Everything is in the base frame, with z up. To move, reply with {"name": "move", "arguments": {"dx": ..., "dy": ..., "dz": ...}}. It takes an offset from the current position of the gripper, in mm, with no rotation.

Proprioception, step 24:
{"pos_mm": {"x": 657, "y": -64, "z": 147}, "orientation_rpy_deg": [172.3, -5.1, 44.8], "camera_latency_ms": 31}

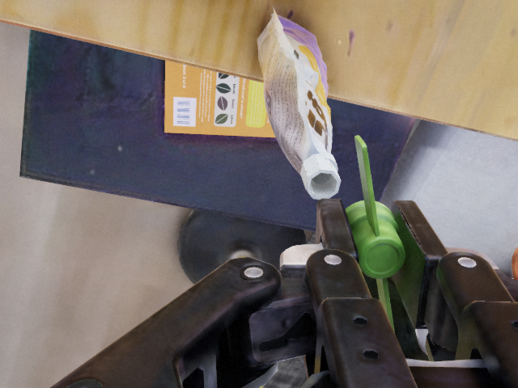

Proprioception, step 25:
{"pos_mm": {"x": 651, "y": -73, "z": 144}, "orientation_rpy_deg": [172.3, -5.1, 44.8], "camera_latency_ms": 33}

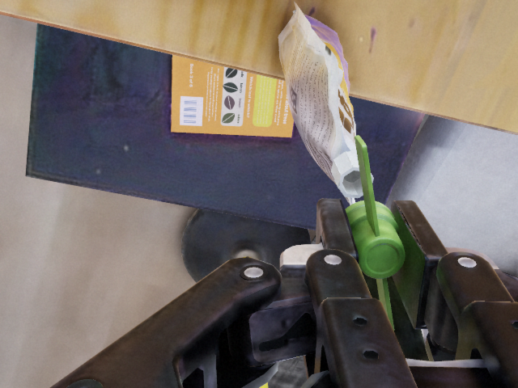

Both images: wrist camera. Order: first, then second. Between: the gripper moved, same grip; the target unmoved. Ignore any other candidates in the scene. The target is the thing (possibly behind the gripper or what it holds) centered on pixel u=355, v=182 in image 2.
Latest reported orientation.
[172.3, -5.1, 44.8]
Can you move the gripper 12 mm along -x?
{"name": "move", "arguments": {"dx": -12, "dy": 0, "dz": 0}}
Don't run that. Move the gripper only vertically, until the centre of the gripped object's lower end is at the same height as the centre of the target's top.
{"name": "move", "arguments": {"dx": 0, "dy": 0, "dz": -25}}
